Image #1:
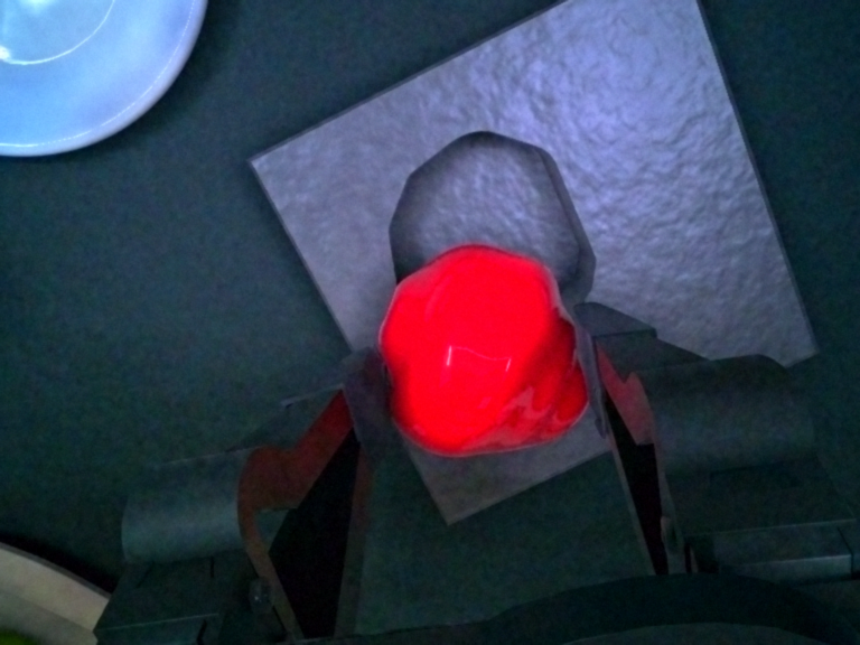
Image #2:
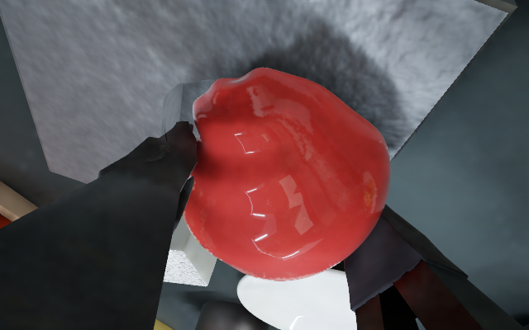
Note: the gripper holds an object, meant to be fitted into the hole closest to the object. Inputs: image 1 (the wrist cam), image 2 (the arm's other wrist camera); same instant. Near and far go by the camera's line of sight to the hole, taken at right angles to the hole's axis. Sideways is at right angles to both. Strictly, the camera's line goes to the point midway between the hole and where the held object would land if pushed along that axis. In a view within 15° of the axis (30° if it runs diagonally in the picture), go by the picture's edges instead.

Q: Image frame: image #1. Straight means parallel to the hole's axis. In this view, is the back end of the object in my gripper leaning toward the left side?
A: Yes
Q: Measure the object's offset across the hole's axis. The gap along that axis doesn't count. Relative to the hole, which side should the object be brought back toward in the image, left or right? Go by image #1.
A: Right
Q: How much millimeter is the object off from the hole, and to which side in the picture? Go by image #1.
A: 15 mm to the left
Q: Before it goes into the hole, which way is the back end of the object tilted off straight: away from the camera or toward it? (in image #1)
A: The back end is tilted 5° away from the camera.
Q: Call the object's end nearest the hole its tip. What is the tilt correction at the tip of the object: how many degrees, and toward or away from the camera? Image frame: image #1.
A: 5° away from the camera
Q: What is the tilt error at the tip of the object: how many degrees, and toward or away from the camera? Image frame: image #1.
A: 5° toward the camera
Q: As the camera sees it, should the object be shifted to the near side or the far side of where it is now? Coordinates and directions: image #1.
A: the near side
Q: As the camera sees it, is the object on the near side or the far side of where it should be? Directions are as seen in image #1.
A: the far side
